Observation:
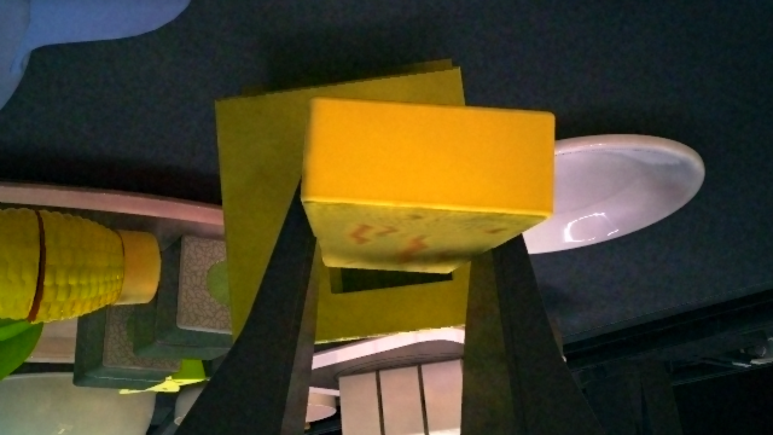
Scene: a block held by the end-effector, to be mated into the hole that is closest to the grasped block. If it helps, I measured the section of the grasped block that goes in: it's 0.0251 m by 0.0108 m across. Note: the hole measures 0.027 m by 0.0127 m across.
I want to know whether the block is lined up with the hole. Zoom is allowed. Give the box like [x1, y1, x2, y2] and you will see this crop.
[180, 0, 560, 380]
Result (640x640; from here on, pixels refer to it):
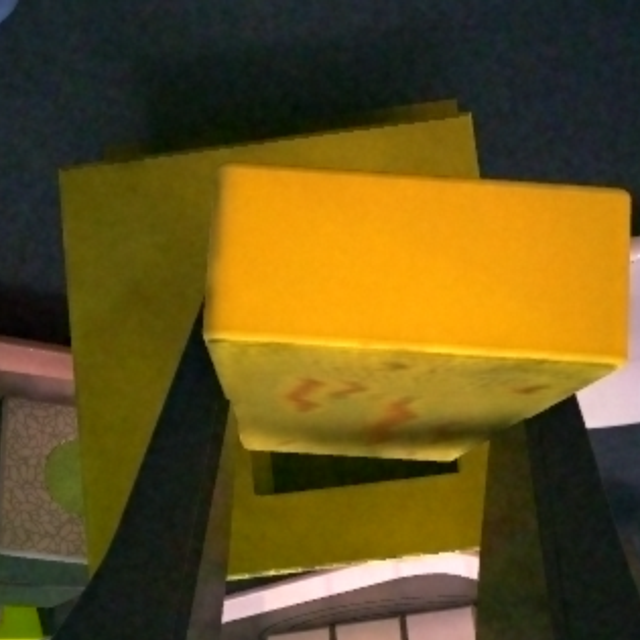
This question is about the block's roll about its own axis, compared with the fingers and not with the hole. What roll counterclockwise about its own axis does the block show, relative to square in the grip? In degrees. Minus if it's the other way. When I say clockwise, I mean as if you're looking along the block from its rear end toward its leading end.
1
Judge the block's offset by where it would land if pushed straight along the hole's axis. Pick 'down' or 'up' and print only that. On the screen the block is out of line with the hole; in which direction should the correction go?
down
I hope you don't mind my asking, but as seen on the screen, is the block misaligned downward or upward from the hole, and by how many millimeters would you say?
Upward, 1.7 mm
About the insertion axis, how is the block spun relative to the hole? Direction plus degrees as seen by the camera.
CW 10°
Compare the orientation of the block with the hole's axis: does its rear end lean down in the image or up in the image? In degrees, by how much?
1° down
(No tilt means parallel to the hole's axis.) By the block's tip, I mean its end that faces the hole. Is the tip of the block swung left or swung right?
It's swung left.
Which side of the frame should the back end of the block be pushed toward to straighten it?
Left
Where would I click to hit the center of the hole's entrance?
(352, 435)
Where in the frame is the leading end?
(350, 410)
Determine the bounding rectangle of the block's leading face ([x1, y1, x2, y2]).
[242, 359, 455, 462]
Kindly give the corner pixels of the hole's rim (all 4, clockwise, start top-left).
(244, 400), (450, 374), (462, 472), (254, 497)
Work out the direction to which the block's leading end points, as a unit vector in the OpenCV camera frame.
[-0.05, 0.15, 0.99]
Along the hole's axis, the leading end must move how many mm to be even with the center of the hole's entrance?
Unclear when looking along the axis: roughly 9 to 26 mm. A side view would help.
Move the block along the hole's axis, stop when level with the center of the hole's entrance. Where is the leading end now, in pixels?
(356, 422)
